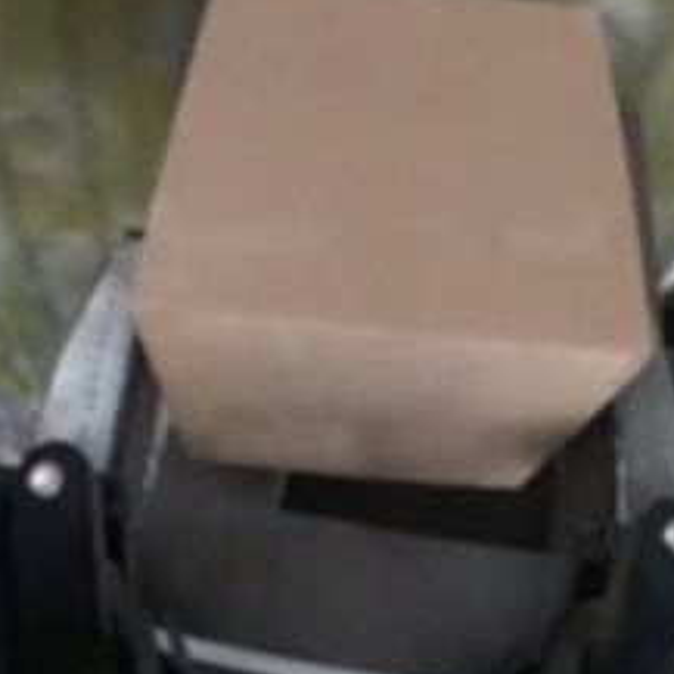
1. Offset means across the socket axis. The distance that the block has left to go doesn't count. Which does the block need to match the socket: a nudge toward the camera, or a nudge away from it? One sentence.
It needs a nudge toward the camera.
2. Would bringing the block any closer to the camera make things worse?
No
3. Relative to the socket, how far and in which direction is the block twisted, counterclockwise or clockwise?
It's twisted 6° counterclockwise.
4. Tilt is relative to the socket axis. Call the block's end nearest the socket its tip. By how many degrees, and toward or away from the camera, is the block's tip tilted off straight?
5 degrees, away from the camera.
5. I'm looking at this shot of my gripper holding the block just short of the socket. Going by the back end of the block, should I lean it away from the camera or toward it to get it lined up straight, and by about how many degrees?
Away from the camera, 5°
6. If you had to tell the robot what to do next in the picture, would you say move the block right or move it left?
I'd say move it right.
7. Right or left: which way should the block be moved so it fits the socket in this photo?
right
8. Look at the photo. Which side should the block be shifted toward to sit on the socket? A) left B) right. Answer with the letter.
B
